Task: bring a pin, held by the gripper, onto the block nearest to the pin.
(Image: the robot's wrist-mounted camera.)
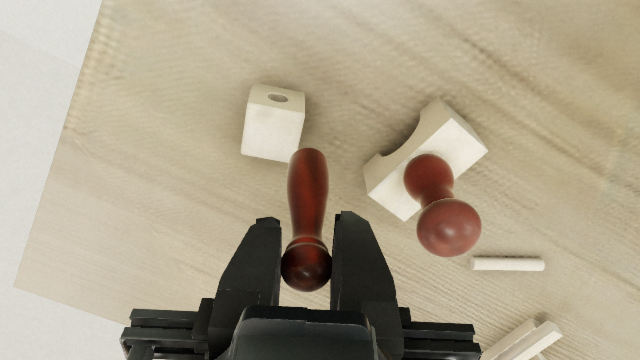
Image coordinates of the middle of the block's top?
(271, 135)
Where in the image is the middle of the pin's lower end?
(308, 162)
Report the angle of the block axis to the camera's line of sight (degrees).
27 degrees
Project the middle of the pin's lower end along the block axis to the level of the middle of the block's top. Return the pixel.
(308, 143)
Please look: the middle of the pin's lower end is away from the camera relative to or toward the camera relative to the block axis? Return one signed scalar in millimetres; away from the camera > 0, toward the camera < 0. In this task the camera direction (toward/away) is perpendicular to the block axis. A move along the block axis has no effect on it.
2.0
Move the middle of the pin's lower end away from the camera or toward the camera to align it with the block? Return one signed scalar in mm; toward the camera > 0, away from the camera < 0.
2.0
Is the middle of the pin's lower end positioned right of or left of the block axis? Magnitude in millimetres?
right, 19.0 mm
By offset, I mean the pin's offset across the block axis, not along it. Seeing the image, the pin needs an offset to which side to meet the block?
The left
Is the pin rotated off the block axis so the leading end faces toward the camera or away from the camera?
toward
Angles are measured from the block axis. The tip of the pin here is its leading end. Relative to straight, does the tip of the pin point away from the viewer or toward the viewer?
toward
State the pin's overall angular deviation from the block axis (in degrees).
5 degrees
